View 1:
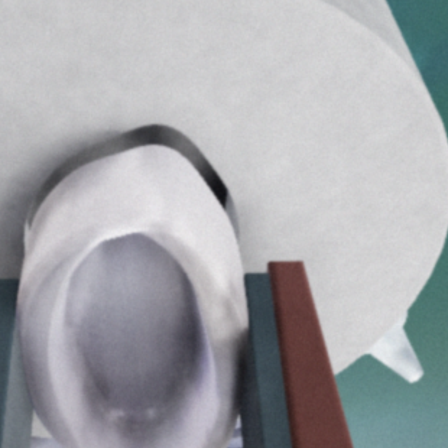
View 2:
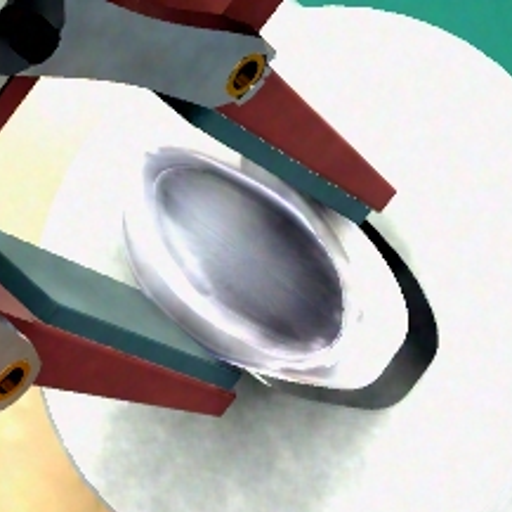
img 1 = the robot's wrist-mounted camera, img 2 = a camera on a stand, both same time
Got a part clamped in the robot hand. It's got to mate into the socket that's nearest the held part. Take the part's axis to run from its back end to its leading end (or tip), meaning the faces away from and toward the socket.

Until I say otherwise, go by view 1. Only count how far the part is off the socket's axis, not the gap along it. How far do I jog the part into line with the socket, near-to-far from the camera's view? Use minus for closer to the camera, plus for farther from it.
+2.0 mm
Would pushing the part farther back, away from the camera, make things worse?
No
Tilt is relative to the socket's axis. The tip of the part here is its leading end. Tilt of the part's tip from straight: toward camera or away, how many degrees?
Away, 2.2°
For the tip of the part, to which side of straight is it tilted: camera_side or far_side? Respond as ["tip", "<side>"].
["tip", "far_side"]
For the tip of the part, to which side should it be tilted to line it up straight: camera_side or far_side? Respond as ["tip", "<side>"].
["tip", "camera_side"]
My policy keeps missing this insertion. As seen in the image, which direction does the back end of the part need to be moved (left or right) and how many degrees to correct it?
Right, 4.5 degrees
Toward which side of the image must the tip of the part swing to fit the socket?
Left
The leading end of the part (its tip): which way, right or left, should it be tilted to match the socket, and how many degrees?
Left, 4.5°
